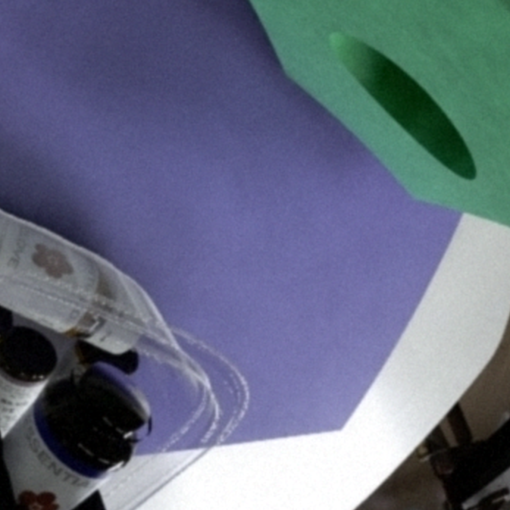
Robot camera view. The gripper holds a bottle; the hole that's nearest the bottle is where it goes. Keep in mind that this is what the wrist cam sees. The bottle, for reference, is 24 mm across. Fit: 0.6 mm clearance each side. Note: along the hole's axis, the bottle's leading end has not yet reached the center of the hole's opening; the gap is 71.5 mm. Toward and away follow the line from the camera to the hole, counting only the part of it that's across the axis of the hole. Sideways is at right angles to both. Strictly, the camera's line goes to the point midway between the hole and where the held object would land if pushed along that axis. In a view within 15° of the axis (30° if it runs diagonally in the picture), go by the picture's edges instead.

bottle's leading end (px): [120, 392]
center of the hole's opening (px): [404, 105]
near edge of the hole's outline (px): [421, 86]
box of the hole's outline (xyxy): [329, 33, 476, 180]
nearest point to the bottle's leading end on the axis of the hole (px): [105, 403]
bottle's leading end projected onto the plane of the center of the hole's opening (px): [400, 113]
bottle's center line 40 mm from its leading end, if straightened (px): [34, 475]
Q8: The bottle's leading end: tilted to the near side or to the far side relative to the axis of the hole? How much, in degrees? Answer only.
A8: far side, 10°
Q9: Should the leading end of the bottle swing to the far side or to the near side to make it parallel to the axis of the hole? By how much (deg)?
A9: near side, 10°
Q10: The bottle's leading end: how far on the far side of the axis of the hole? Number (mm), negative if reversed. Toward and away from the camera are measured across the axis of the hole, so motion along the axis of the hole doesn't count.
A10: 6
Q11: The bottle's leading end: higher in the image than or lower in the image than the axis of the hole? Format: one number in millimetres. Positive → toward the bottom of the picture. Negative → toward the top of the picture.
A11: 0
